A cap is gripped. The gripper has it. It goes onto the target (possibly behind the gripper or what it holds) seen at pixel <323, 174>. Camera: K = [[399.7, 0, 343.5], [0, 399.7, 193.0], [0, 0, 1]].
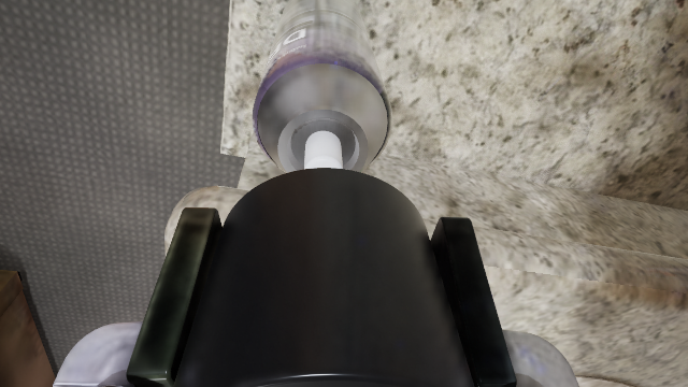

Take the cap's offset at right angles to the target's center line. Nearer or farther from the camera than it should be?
farther
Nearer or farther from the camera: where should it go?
nearer
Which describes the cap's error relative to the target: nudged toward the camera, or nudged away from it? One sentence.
It's nudged away from the camera.
